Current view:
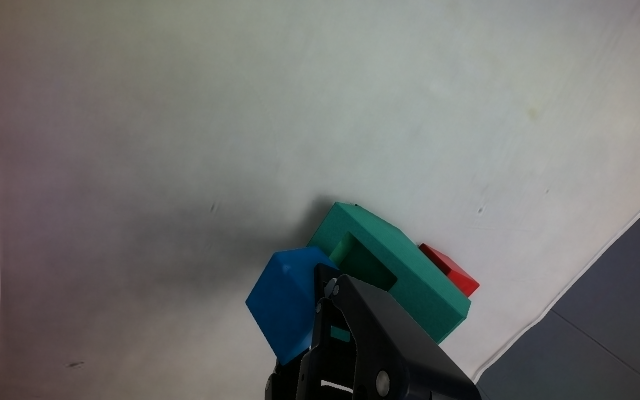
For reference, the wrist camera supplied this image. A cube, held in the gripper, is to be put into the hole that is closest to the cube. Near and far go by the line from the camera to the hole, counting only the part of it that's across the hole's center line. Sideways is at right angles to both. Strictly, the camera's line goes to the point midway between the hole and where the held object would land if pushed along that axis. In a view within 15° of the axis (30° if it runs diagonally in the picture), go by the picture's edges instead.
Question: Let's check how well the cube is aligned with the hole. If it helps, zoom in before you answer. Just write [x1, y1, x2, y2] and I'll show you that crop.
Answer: [230, 160, 450, 380]
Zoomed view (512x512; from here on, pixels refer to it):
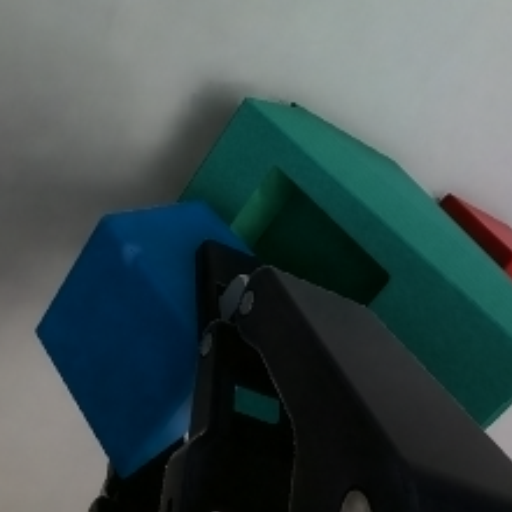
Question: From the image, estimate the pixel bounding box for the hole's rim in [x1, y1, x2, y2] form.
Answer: [199, 163, 392, 391]
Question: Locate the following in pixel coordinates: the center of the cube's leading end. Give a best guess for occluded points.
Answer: [212, 298]
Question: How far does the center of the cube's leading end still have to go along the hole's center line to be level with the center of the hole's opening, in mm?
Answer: 4.2 mm
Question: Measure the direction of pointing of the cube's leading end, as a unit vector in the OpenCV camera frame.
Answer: [0.58, 0.08, 0.81]
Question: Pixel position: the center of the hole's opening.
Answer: [284, 272]
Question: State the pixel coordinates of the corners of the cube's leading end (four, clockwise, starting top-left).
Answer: [202, 197], [303, 304], [223, 406], [139, 294]
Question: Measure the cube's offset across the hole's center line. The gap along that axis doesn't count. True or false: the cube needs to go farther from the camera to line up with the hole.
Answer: False
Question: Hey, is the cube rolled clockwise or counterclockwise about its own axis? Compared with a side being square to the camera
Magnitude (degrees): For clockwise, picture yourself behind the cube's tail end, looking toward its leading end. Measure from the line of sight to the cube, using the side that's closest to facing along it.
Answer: 25° counterclockwise
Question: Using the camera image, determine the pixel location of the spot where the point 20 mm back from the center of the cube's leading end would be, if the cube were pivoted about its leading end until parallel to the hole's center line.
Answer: [175, 310]
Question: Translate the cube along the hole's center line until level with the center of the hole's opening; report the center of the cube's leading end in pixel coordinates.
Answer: [219, 296]
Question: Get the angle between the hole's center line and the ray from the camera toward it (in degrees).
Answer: 31
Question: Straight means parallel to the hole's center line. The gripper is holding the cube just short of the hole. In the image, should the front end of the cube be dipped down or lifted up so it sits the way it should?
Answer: down
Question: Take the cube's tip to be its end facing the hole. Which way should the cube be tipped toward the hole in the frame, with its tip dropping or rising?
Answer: dropping
